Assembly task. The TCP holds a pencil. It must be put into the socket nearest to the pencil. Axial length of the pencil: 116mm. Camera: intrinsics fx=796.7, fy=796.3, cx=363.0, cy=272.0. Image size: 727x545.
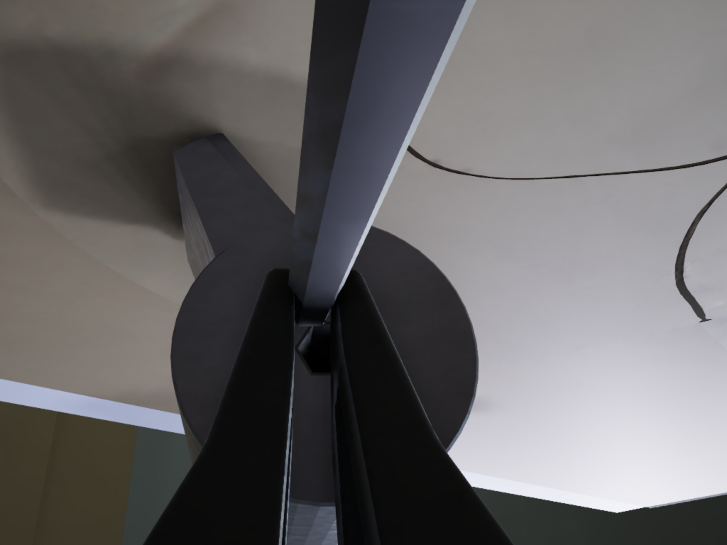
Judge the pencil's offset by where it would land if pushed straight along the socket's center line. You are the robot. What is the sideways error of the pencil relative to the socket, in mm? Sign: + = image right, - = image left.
-4 mm

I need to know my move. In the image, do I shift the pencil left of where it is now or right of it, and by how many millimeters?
Right of it, 4 mm

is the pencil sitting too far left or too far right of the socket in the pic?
too far left

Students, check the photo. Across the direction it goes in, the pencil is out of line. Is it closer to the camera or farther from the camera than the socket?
Closer

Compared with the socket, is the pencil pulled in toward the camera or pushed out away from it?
Pulled in

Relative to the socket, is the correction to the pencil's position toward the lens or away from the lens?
Away from the lens

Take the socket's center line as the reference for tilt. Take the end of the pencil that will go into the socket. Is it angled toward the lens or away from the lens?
Away from the lens

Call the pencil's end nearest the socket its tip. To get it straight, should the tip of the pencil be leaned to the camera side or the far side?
Lean it 16° to the camera side.

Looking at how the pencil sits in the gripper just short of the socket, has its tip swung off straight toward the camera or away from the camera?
Its tip has swung 16° away from the camera.
